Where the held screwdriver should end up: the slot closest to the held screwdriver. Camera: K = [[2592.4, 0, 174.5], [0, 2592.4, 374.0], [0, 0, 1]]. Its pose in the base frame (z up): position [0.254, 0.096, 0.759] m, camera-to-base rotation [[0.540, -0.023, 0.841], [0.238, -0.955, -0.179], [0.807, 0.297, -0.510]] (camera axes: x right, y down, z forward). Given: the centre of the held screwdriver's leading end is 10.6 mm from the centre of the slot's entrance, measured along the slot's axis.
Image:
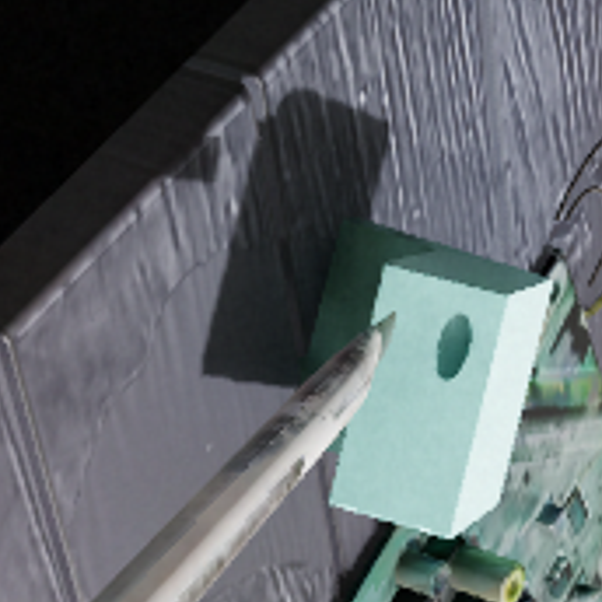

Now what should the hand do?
Swing the held screwdriver's rear end 4° left and 6° up in the image, pivoting on its leading end. Move the held screwdriver 0.7 cm right and 0.3 cm down in the image. Then guide it straight in.
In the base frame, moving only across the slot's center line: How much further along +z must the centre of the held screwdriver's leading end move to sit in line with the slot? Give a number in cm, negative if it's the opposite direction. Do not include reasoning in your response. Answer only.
0.7
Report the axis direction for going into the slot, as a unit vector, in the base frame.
[0.97, 0.00, -0.26]
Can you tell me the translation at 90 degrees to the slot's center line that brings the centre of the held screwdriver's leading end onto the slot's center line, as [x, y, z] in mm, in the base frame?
[1.8, -1.1, 6.8]
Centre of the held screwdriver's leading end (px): (390, 331)
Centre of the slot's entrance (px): (453, 346)
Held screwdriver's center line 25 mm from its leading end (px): (357, 367)
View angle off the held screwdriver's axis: 14°
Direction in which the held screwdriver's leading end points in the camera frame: [0.24, -0.20, 0.95]
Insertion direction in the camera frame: [0.31, -0.10, 0.94]
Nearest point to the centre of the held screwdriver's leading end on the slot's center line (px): (436, 353)
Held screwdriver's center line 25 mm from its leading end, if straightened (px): (344, 347)
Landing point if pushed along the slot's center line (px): (407, 325)
